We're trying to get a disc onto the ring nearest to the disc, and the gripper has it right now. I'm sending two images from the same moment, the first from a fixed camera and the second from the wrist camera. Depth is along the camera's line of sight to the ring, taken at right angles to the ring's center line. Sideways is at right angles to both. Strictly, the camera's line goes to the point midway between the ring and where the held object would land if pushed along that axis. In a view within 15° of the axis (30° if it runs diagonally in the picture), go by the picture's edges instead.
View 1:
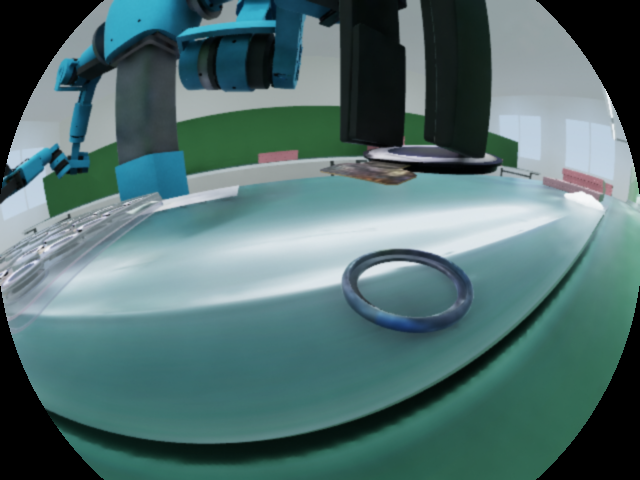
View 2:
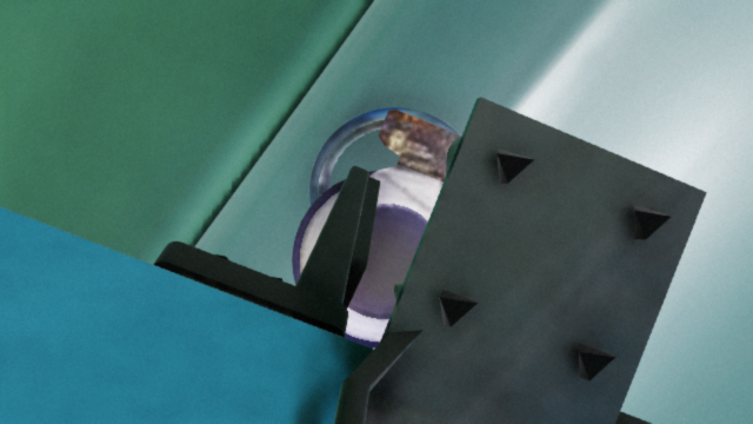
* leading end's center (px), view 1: (421, 162)
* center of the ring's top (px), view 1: (409, 275)
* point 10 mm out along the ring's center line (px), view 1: (413, 250)
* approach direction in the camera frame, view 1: [0.05, 0.92, 0.38]
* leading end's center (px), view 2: (395, 233)
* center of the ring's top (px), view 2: (395, 195)
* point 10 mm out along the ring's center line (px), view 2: (396, 206)
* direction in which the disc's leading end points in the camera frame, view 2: [-0.02, -0.22, 0.98]
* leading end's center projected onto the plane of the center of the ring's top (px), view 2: (391, 181)
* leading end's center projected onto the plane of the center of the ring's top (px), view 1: (409, 281)
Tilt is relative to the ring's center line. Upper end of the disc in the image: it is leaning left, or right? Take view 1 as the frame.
left
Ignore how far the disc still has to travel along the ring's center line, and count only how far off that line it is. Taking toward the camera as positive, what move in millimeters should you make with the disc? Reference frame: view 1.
-4.1 mm
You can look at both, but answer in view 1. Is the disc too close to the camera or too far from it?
Too close
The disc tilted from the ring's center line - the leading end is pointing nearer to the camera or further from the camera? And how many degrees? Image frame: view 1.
further, 7°
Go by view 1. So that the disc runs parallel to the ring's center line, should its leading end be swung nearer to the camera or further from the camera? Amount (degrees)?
nearer, 7°
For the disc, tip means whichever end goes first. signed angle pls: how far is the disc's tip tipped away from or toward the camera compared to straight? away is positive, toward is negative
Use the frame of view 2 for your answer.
+7°
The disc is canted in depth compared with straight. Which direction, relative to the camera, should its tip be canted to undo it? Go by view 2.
Toward the camera
